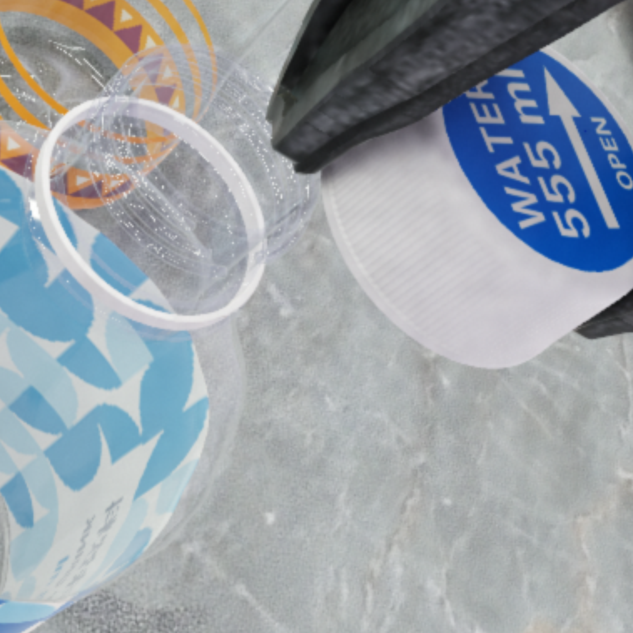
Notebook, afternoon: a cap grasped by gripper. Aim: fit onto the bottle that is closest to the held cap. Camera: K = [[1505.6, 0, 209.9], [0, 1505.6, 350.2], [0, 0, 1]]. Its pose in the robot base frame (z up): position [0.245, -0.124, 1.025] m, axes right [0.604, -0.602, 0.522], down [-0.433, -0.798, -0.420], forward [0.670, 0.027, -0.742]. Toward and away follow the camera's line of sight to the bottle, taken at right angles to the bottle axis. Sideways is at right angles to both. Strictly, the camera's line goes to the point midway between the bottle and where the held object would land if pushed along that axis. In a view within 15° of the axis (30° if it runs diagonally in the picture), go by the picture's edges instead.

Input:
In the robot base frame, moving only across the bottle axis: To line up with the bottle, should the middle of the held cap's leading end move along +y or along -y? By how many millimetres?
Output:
+y, 22 mm
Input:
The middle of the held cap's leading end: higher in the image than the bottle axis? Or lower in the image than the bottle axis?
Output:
Lower
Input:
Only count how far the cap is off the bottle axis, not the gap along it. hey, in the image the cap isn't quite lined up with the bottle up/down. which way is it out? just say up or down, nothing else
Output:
down
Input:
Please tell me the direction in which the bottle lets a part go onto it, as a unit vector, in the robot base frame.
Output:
[0.00, 0.00, -1.00]
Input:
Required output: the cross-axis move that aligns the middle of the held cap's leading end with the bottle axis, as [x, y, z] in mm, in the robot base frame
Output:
[0.6, 21.8, 0.0]
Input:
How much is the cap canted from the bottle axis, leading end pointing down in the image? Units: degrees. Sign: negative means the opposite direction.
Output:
0
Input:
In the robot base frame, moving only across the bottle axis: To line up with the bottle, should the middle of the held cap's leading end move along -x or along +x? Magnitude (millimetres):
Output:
+x, 1 mm
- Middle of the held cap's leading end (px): (446, 229)
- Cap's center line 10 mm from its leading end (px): (513, 177)
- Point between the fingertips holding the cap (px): (457, 256)
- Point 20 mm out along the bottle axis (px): (334, 34)
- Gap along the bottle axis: 17 mm
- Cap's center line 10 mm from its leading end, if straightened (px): (514, 178)
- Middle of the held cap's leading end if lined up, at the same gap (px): (316, 52)
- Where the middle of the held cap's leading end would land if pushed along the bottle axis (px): (345, 305)
